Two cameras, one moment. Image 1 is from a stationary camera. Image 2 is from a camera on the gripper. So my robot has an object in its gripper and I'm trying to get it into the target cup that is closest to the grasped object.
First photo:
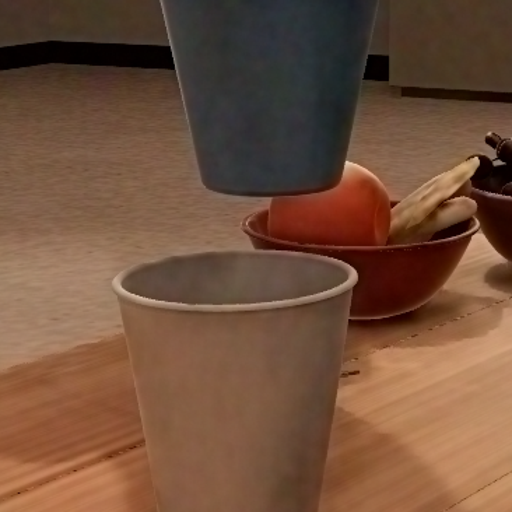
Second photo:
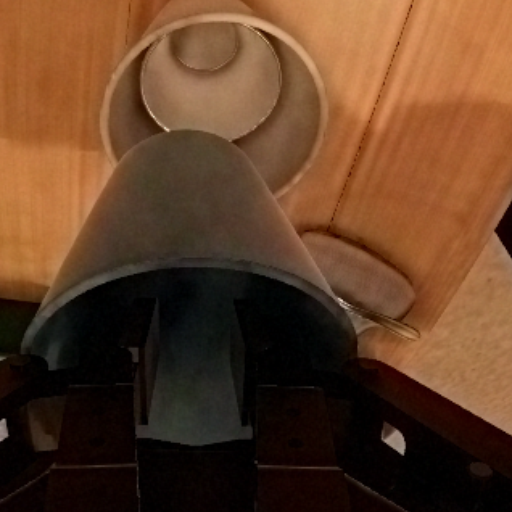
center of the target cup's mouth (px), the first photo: (235, 276)
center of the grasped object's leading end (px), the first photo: (271, 186)
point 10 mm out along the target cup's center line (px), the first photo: (234, 250)
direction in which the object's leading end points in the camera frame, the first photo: [0.02, 0.96, 0.27]
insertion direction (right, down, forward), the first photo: [0.02, 0.96, 0.28]
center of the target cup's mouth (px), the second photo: (215, 127)
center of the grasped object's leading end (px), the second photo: (184, 190)
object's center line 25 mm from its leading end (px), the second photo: (185, 236)
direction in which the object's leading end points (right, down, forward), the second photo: [-0.07, -0.70, 0.71]
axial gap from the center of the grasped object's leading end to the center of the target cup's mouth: 34.4 mm
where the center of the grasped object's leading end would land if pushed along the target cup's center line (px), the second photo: (183, 142)
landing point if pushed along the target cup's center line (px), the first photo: (272, 276)

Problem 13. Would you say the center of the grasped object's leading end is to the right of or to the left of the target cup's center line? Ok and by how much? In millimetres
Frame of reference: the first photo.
14.2 mm right

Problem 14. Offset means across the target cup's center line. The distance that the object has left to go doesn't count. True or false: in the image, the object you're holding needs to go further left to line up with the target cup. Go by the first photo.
True

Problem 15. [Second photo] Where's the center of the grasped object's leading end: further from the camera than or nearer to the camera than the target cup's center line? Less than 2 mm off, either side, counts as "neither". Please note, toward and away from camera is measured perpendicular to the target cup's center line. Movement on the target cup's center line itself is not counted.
further
